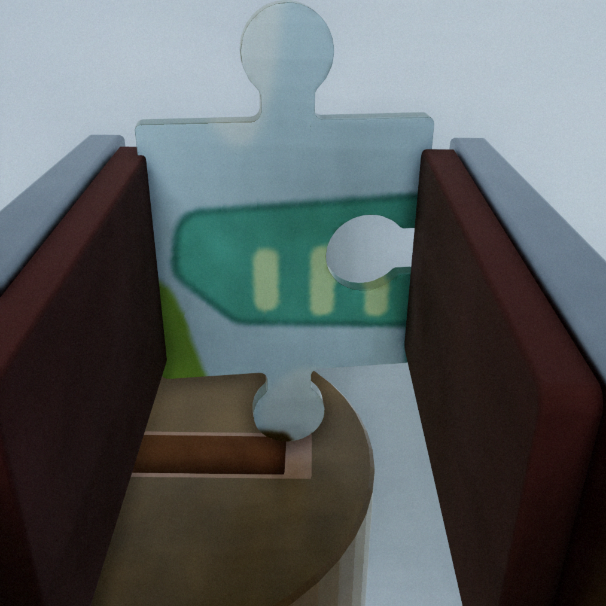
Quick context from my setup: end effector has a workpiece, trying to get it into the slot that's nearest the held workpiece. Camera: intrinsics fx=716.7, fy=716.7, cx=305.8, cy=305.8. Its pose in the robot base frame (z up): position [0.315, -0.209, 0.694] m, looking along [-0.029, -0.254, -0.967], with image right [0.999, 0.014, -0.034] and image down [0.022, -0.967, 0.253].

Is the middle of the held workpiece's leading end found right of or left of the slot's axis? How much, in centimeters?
right, 1.69 cm

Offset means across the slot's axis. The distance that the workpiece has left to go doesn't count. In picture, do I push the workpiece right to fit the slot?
No

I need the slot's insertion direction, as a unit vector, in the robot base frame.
[0.00, -0.97, -0.26]

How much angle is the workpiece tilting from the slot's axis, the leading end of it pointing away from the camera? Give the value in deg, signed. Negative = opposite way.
0

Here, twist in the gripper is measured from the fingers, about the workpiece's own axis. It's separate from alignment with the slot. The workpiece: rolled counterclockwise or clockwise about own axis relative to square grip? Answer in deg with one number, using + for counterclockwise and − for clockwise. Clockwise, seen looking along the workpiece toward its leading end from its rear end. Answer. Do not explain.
7

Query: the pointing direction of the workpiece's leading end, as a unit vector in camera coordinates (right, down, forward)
[-0.01, 0.87, 0.49]

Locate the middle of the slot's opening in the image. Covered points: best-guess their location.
[149, 453]

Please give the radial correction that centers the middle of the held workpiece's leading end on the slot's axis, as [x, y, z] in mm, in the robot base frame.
[-17.0, -0.3, 1.0]

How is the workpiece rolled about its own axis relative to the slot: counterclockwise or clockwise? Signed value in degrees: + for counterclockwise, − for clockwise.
8

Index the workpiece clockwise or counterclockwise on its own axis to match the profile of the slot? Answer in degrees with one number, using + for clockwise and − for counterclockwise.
8

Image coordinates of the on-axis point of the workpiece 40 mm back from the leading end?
[286, 104]

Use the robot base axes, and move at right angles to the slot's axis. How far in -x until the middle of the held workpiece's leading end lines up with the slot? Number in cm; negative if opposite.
1.70

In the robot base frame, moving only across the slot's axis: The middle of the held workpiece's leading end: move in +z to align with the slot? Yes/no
yes

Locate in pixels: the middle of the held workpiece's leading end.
[288, 436]

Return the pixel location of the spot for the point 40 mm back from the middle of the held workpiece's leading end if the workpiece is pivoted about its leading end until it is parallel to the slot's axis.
[285, 104]

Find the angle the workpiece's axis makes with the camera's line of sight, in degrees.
50°

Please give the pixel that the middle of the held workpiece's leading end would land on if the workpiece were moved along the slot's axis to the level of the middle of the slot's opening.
[288, 451]

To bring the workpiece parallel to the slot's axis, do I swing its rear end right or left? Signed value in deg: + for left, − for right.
0
